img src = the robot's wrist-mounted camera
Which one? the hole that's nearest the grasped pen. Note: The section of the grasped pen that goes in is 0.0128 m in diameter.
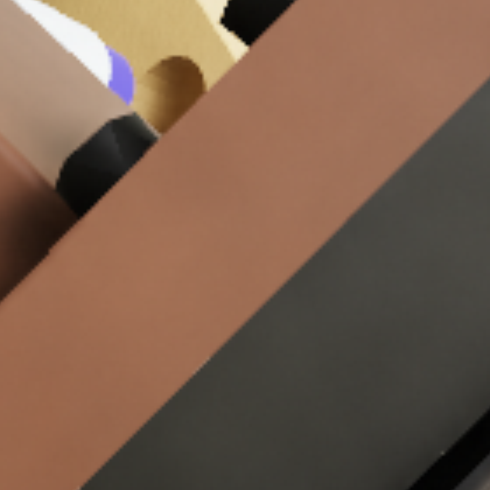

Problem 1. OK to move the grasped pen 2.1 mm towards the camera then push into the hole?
No. Swing the grasped pen's rear end 24° away from the camera, pivoting on its leading end. Then make that move, and push it straight in.
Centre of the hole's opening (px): x=161, y=115
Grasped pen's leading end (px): x=95, y=91
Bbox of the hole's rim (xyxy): [118, 55, 205, 177]
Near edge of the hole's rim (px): x=198, y=131
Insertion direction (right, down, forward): [0.68, 0.38, 0.63]
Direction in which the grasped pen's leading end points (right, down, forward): [0.36, 0.29, 0.88]
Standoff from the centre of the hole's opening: 9.3 mm
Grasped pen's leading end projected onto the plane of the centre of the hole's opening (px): x=150, y=115
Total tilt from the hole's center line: 24°
